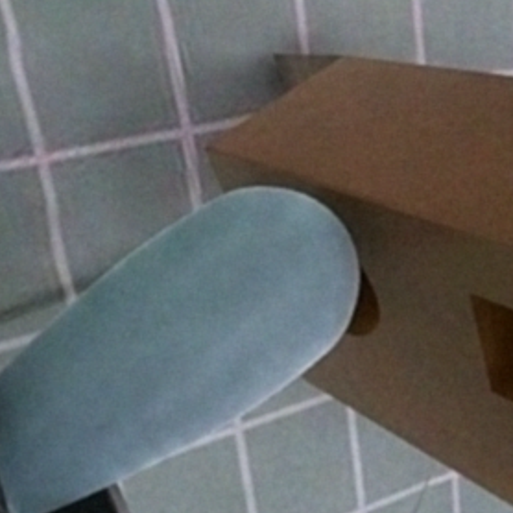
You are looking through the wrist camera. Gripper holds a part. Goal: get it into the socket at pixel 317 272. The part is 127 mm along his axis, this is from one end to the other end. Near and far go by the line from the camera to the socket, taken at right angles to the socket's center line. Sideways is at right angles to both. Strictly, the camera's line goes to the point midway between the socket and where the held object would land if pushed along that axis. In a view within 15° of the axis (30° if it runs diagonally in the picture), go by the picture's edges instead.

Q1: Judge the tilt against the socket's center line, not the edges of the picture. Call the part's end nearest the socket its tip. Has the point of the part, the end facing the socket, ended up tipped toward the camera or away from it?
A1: Toward the camera

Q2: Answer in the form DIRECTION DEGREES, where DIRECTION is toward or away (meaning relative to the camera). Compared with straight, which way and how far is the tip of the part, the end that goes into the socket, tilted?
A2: toward 6

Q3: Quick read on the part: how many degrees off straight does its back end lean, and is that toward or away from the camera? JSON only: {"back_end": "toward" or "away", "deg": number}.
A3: {"back_end": "away", "deg": 6}

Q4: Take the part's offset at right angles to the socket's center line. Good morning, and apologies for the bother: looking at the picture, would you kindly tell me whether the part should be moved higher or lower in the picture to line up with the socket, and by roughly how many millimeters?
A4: Lower, by 4 mm

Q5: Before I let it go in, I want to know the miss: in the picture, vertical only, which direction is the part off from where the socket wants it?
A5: Up

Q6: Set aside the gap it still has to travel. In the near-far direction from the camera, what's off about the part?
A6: It's too near the camera.

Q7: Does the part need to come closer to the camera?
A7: No.

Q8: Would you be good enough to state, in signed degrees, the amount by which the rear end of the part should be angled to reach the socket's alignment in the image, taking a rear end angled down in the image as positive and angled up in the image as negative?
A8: +4°

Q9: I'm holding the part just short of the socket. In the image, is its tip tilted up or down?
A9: Down
